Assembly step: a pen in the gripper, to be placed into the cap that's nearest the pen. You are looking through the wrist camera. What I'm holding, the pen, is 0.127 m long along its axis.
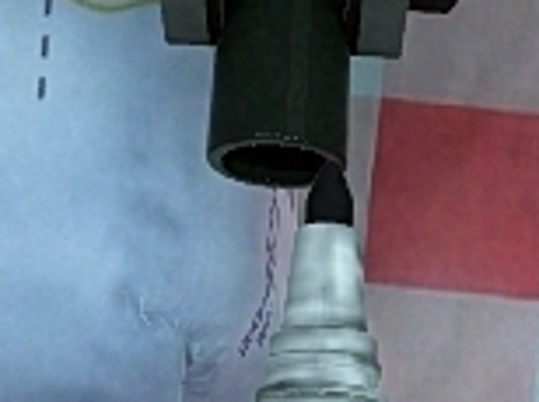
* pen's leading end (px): (331, 163)
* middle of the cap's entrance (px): (276, 165)
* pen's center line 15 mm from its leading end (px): (325, 302)
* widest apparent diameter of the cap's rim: 111 px
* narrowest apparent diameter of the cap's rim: 38 px
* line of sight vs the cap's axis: 71°
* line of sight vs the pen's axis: 70°
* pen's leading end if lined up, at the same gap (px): (274, 199)
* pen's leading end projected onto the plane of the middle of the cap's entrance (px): (333, 125)
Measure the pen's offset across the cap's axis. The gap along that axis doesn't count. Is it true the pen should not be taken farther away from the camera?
No
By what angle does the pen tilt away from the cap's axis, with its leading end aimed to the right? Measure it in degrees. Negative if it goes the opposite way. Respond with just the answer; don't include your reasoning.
-1
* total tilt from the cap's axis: 1°
